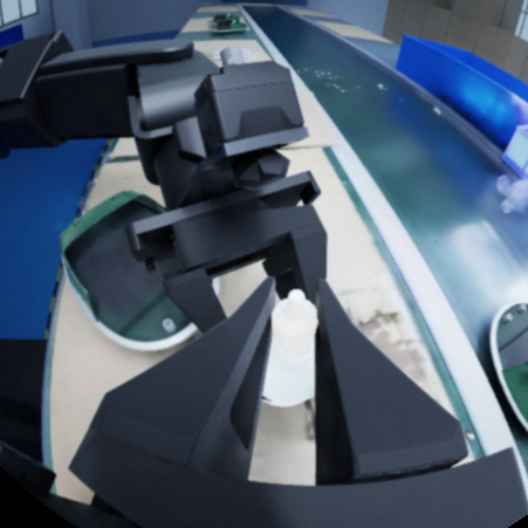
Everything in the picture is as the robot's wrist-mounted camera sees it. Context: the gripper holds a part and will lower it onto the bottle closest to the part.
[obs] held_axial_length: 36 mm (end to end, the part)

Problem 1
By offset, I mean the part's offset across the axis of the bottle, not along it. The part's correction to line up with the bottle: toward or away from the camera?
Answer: Toward

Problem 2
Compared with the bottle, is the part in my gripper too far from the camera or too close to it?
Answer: It's too far from the camera.

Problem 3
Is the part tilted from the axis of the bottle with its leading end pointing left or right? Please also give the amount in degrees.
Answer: right, 6°

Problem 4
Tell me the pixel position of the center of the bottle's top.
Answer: (297,341)

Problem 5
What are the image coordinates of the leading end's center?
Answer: (293,333)

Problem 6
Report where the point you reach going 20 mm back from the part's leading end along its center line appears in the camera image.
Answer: (293,314)

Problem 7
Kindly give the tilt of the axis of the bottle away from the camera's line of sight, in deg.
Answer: 19°

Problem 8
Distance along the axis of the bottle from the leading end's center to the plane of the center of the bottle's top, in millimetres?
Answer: 1.9 mm

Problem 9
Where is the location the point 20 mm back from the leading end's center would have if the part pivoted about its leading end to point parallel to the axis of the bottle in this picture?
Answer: (300,314)

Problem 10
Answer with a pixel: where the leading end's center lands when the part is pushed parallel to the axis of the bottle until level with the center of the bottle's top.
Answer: (293,334)
